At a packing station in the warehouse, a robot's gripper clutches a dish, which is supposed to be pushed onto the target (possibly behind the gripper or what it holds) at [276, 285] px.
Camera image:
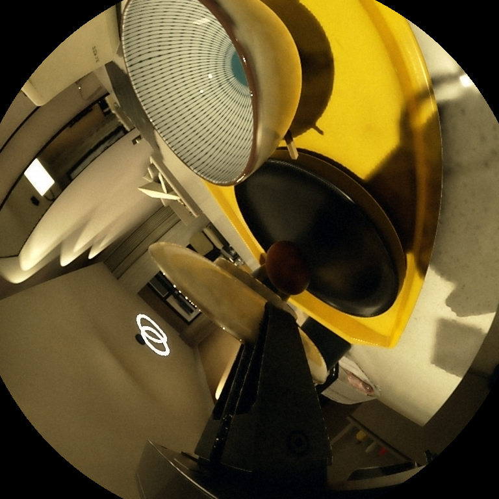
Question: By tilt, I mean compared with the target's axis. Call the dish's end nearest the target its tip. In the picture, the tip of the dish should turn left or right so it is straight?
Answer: right
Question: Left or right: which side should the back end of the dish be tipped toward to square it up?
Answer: Left
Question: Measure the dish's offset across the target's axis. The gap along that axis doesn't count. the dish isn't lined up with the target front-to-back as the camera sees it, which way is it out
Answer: forward, toward the camera
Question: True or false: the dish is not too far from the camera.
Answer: True
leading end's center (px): (257, 289)
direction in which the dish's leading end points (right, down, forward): [0.61, -0.75, 0.25]
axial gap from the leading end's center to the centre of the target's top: 0.0172 m
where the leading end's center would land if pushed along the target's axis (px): (271, 275)
